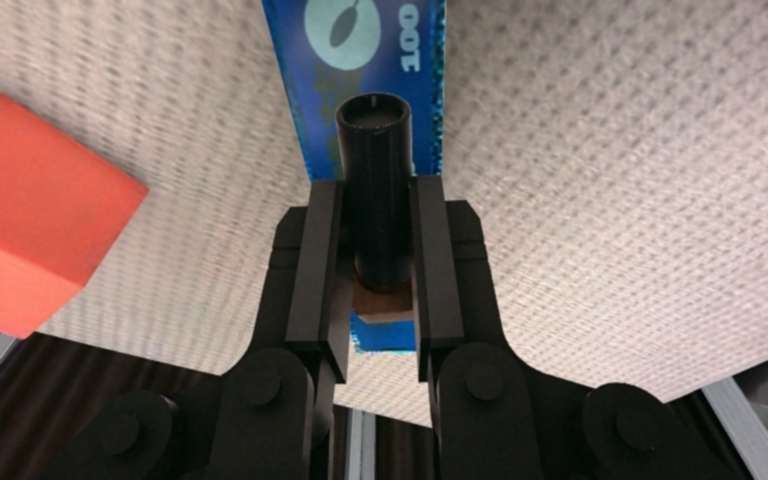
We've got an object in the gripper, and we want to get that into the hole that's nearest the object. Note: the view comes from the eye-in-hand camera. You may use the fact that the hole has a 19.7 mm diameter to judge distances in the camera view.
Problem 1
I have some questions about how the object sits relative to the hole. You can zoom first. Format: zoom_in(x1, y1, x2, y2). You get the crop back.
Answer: zoom_in(170, 0, 550, 380)
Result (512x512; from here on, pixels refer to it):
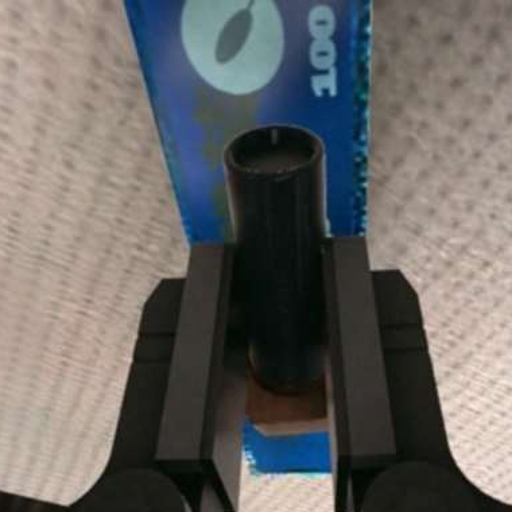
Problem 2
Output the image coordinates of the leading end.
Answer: (290, 353)
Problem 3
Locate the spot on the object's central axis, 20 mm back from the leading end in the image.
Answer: (284, 278)
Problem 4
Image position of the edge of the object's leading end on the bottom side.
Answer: (289, 387)
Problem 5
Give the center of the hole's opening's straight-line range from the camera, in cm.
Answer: 11.1 cm
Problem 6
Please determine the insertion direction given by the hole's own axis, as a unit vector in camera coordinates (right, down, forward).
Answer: [0.04, 0.27, 0.96]
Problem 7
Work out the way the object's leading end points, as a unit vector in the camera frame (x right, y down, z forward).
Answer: [0.06, 0.67, 0.74]
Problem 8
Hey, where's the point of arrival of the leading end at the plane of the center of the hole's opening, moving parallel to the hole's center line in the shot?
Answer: (291, 359)
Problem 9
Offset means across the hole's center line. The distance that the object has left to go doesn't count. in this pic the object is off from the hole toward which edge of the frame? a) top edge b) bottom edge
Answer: b
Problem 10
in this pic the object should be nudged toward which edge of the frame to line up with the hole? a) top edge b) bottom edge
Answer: a
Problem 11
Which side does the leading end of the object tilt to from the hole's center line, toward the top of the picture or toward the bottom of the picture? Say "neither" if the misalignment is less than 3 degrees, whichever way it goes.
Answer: Down
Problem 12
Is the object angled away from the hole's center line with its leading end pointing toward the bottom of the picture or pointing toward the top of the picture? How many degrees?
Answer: 27 degrees down
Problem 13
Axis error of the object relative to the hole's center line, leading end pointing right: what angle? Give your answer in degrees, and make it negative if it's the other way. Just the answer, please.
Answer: 1
